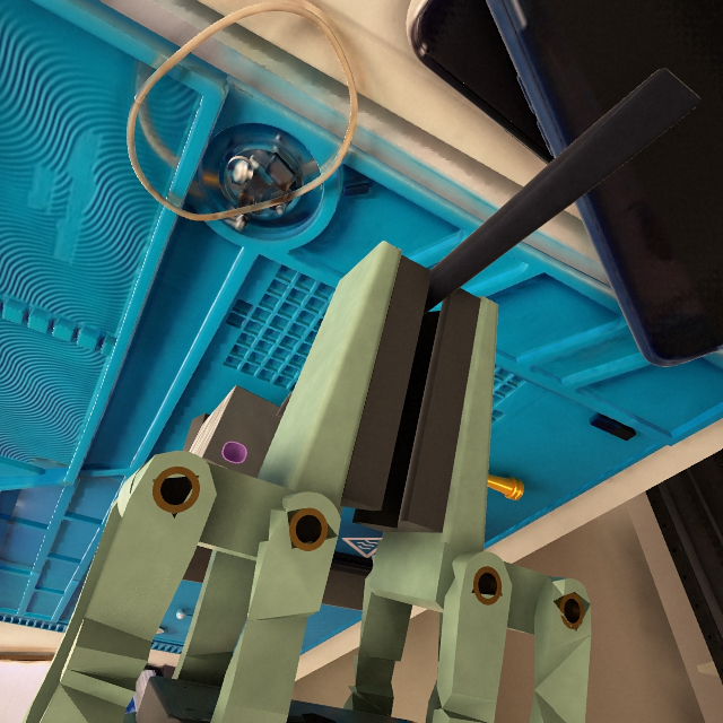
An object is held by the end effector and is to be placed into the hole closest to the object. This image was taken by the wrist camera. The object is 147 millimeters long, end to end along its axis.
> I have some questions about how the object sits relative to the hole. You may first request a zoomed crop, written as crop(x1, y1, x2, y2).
crop(190, 400, 310, 520)
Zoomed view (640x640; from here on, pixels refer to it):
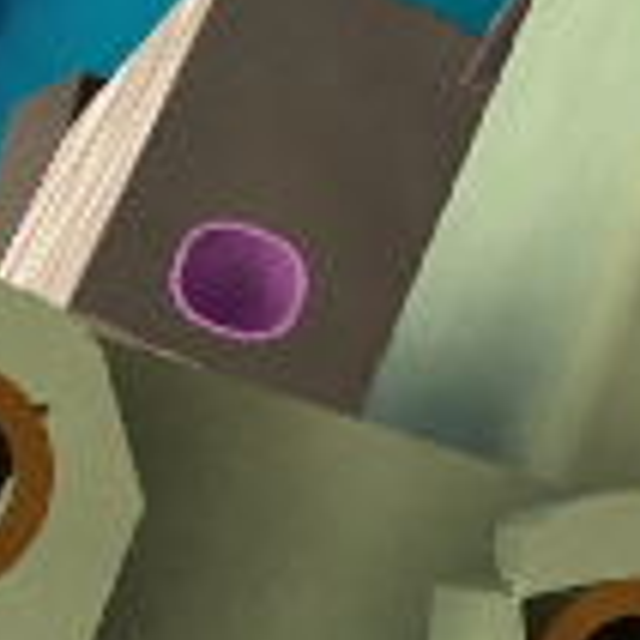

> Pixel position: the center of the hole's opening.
(239, 280)

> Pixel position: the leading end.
(466, 87)

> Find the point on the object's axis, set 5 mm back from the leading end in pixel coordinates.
(494, 64)

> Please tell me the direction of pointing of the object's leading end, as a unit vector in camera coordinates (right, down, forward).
[-0.48, 0.37, 0.79]

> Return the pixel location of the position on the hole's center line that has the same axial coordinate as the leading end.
(387, 154)

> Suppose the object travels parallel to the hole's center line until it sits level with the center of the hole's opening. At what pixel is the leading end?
(312, 218)

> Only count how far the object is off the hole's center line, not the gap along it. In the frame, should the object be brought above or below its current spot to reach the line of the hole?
Below

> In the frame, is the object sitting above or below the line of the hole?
Above

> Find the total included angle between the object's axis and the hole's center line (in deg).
1
